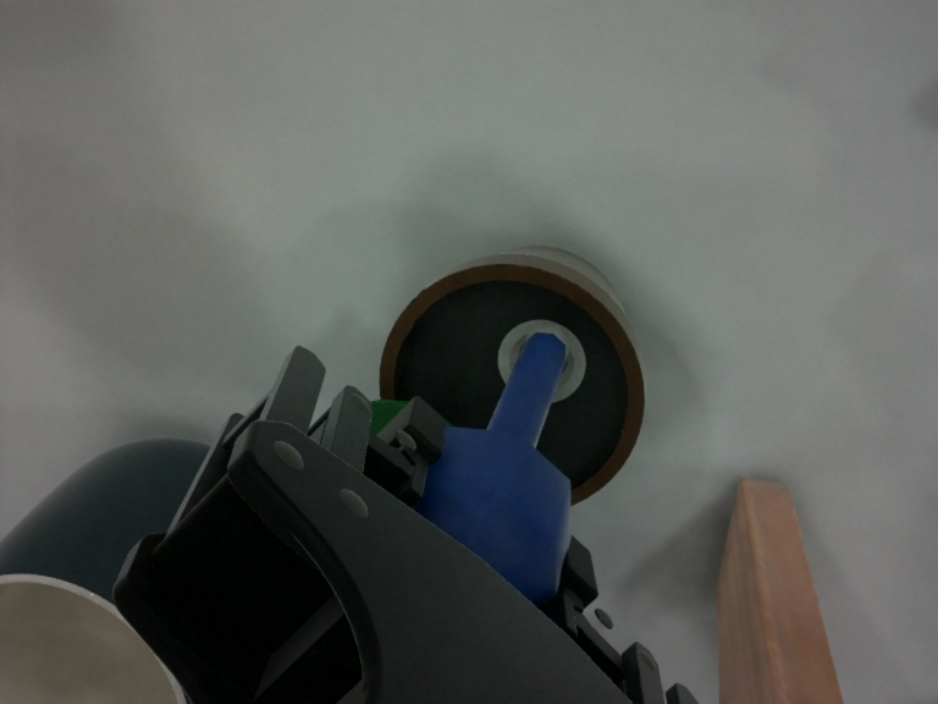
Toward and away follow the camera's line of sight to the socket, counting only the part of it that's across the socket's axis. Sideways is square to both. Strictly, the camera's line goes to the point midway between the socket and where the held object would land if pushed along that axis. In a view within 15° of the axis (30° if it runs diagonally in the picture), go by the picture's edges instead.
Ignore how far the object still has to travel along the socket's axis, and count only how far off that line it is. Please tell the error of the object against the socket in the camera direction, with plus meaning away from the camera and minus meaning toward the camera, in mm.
-7.3 mm
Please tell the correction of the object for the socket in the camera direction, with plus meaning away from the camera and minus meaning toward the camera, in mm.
+7.3 mm
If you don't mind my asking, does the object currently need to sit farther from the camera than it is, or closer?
farther
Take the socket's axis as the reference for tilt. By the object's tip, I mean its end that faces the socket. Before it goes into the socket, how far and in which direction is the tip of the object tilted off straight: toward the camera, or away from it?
11° toward the camera
